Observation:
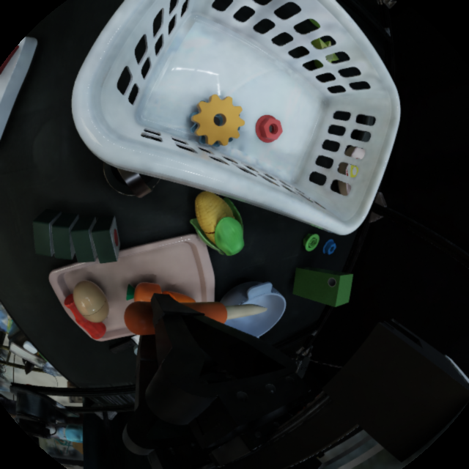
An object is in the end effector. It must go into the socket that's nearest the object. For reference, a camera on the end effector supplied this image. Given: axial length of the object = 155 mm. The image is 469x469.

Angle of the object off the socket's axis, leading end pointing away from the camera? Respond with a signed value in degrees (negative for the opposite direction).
23
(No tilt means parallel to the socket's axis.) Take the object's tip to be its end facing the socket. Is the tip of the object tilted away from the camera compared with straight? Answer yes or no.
yes
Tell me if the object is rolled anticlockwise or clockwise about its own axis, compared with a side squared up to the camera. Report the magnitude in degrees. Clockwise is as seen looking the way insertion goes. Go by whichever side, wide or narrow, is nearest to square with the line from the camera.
Unclear from this view: probably between 51° clockwise and 16° clockwise. I'd look again from closer, or from another side.
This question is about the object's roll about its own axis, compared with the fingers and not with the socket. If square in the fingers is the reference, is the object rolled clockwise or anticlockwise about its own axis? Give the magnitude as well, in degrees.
Hard to tell from this view: somewhere between 9° anticlockwise and 45° anticlockwise. A closer look or another angle would help.
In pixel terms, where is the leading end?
(262, 307)
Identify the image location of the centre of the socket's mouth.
(331, 282)
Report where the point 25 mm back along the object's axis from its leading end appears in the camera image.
(250, 309)
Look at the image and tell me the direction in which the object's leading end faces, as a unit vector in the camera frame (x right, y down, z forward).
[0.59, 0.23, 0.77]
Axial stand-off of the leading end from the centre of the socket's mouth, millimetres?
Unclear at this size: about 125 to 161 mm. A closer look would help.
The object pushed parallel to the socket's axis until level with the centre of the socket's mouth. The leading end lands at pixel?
(332, 293)
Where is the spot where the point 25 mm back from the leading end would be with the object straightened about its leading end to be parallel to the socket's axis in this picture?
(243, 310)
